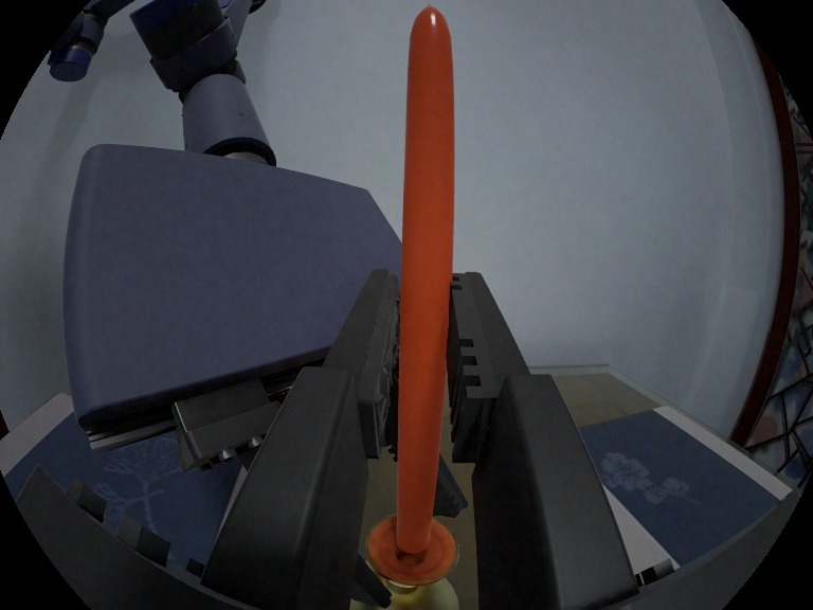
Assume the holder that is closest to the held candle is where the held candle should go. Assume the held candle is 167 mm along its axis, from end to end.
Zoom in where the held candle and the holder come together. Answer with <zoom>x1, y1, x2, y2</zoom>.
<zoom>350, 460, 500, 610</zoom>
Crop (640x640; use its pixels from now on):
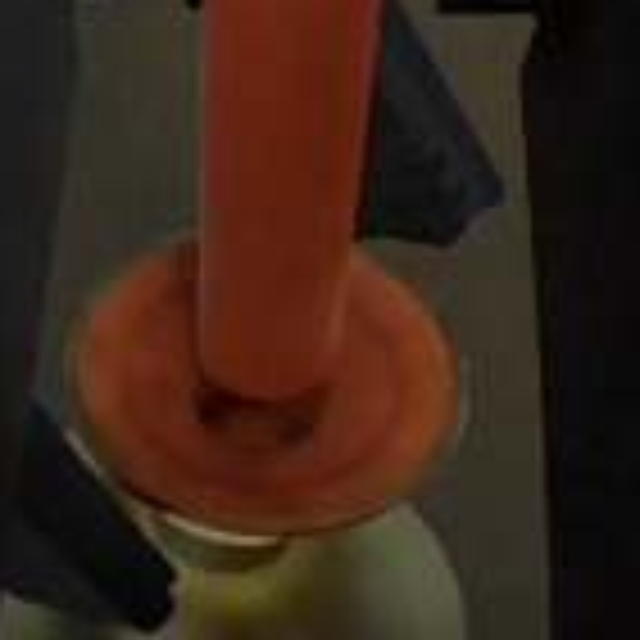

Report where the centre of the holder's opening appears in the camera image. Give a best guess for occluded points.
(267, 364)

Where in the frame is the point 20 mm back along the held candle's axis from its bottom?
(277, 217)

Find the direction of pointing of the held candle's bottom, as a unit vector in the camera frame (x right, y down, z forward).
[-0.02, 0.98, 0.21]

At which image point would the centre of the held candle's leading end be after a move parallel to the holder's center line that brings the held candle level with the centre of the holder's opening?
(265, 359)

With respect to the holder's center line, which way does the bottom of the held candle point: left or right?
right

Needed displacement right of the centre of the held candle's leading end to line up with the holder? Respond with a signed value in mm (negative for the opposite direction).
0

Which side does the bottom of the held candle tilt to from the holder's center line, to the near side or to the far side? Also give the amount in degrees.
1.3° to the far side

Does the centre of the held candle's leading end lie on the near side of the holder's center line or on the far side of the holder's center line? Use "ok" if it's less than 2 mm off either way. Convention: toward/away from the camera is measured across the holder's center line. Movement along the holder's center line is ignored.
ok
